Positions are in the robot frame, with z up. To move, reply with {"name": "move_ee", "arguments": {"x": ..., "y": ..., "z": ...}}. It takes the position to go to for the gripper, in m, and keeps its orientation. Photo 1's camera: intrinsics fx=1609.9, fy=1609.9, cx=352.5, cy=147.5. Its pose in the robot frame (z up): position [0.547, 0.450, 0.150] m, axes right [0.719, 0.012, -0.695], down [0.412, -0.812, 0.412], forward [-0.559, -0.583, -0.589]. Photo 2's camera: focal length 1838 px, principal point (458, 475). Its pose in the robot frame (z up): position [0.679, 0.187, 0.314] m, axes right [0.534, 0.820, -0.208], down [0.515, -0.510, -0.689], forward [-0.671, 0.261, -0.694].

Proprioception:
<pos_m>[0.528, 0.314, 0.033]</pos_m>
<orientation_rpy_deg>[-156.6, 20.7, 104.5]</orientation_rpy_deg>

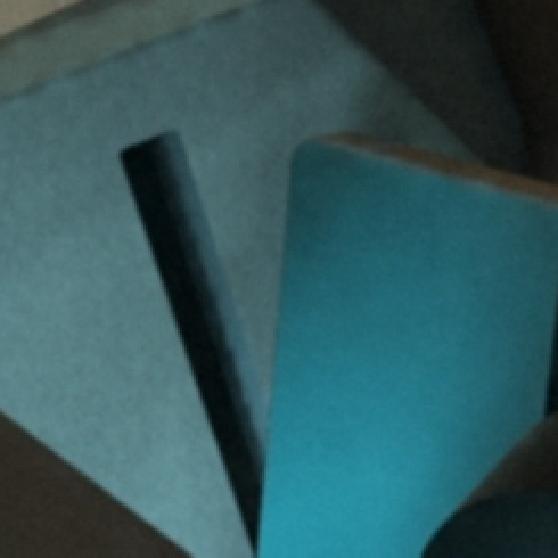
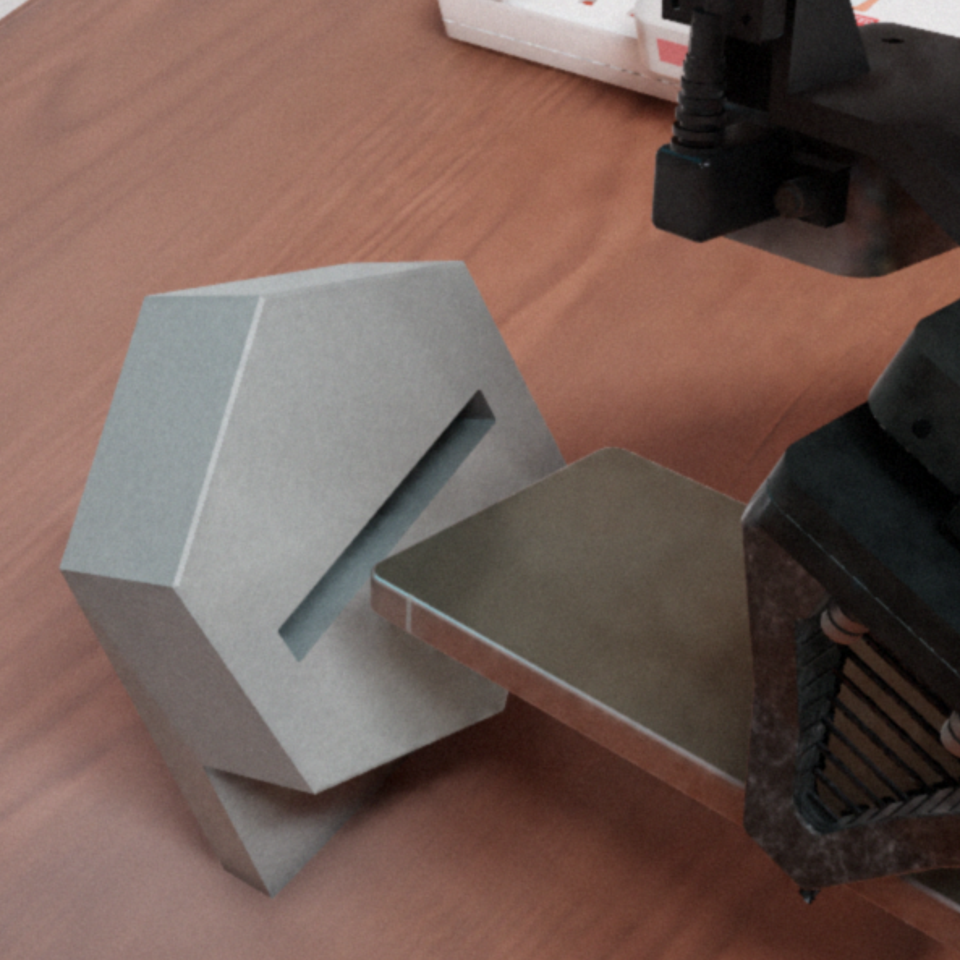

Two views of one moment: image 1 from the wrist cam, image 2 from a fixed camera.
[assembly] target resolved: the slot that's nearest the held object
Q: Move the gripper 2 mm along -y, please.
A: {"name": "move_ee", "arguments": {"x": 0.528, "y": 0.312, "z": 0.033}}
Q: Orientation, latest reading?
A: [-156.6, 20.7, 104.5]
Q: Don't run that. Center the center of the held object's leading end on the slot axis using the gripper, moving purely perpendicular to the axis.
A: {"name": "move_ee", "arguments": {"x": 0.529, "y": 0.310, "z": 0.034}}
